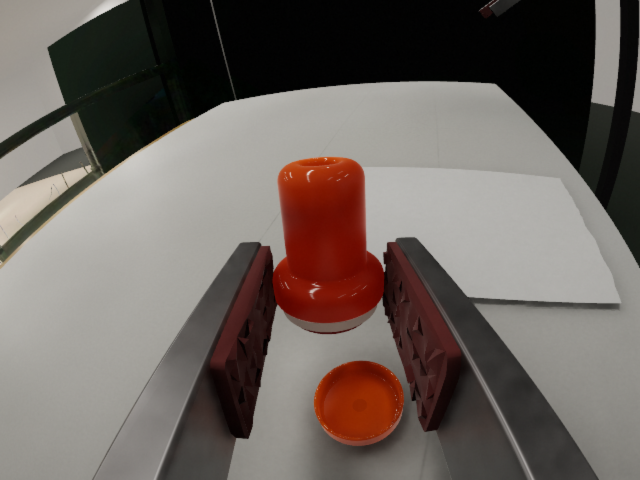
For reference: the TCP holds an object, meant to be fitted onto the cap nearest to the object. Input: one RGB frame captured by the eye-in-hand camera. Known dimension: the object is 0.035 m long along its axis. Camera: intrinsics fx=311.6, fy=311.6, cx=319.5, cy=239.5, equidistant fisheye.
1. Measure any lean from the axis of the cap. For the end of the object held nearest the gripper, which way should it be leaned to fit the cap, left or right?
left
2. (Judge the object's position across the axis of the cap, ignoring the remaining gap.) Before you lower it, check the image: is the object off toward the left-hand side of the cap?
Yes
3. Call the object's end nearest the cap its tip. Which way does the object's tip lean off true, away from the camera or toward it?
Toward
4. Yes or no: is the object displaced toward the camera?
No
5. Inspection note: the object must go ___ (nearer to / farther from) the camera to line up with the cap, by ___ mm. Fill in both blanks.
Nearer to, 15 mm
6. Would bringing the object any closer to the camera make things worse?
No
